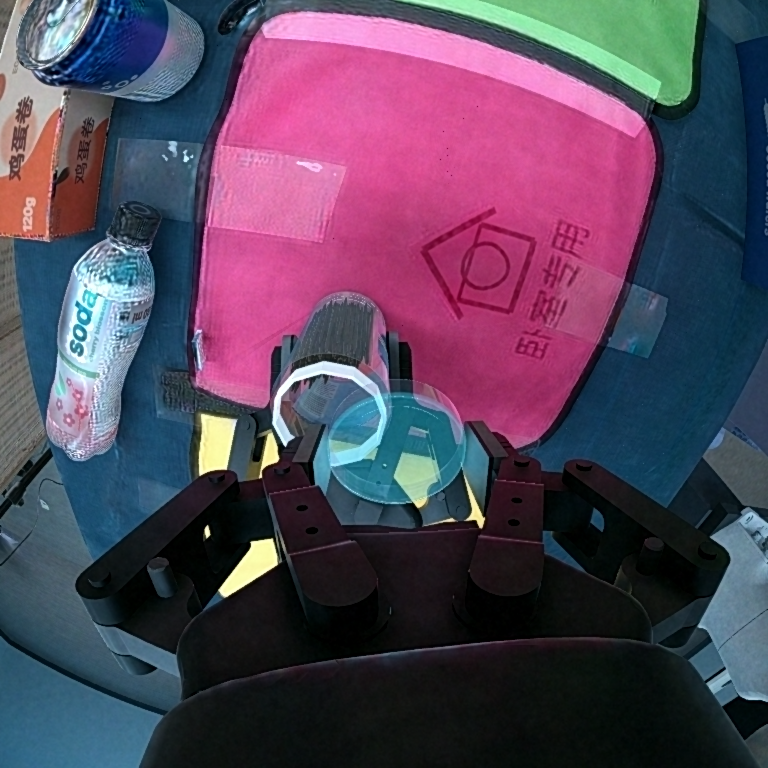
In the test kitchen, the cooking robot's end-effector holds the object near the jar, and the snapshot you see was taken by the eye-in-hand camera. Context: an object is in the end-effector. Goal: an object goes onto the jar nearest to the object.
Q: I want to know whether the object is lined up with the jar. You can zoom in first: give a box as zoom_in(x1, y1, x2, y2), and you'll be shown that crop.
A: zoom_in(200, 230, 600, 630)
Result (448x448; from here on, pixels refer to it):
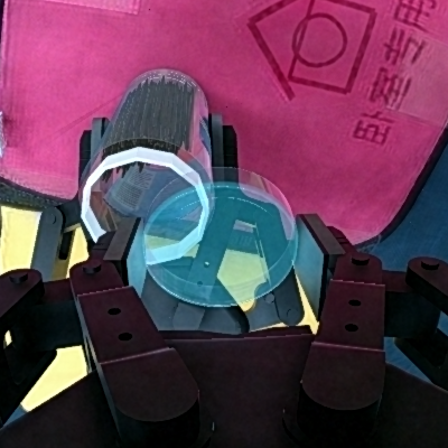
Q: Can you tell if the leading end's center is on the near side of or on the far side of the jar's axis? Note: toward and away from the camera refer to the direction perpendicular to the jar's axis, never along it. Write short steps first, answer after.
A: Leading end at [219, 232], jar at [143, 215]
Gap along the axis ≈ 5.7 mm
Pushed straight on, it lands at [218, 223]
Its miss has a component of 3.1 px to the far side
Scale that way ≈ 2.21 px/mm
Offset = 3.1 / 2.21 = 1.4 mm
=> far side
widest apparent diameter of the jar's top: 127 px
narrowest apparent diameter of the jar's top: 105 px
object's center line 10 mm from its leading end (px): [220, 249]
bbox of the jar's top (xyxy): [81, 157, 207, 264]
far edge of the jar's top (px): [143, 264]
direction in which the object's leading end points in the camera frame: [-0.02, -0.48, 0.88]
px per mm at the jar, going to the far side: 2.2
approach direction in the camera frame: [-0.01, -0.47, 0.88]
